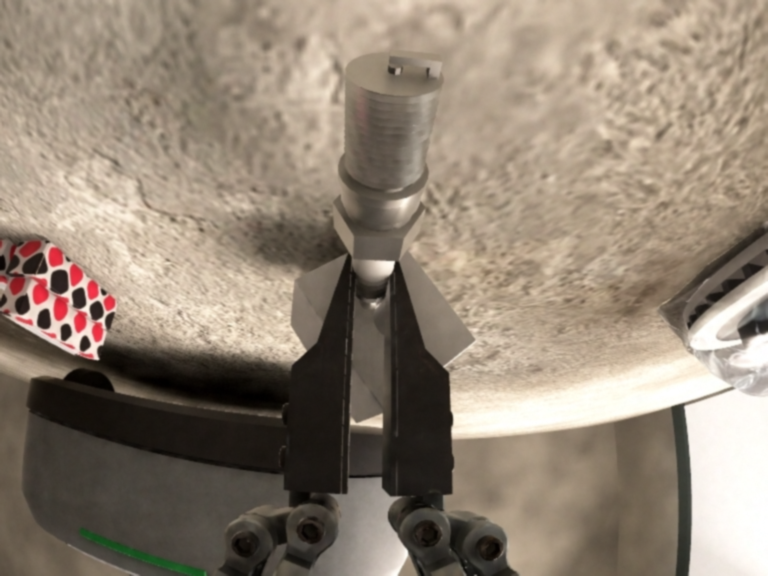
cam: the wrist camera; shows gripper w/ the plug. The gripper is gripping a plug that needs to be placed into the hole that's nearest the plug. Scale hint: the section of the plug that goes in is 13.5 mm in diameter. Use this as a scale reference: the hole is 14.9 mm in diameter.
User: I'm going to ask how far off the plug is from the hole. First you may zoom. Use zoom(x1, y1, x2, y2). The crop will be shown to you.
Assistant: zoom(260, 160, 480, 380)
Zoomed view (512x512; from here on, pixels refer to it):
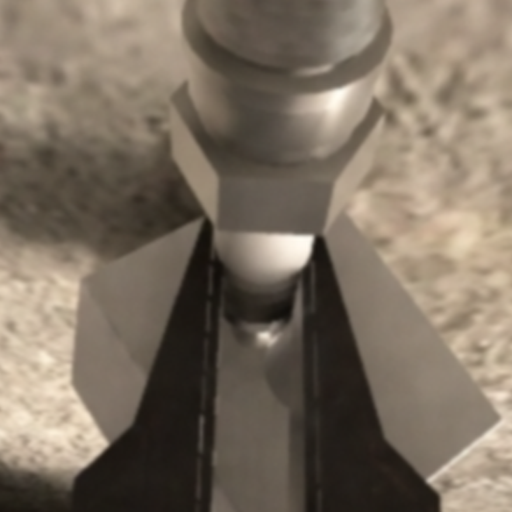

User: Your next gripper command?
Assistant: Tilt the plug's tail end 11° right, pivoting on its leading end. Move the plug 13 mm right and 2 mm toward the top of the picture. Then slide it straight in.
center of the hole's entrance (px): [311, 369]
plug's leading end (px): [253, 330]
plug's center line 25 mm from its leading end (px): [265, 225]
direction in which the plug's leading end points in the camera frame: [-0.08, 0.47, 0.88]
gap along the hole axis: 16 mm
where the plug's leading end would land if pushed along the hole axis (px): [229, 372]
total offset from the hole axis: 13 mm
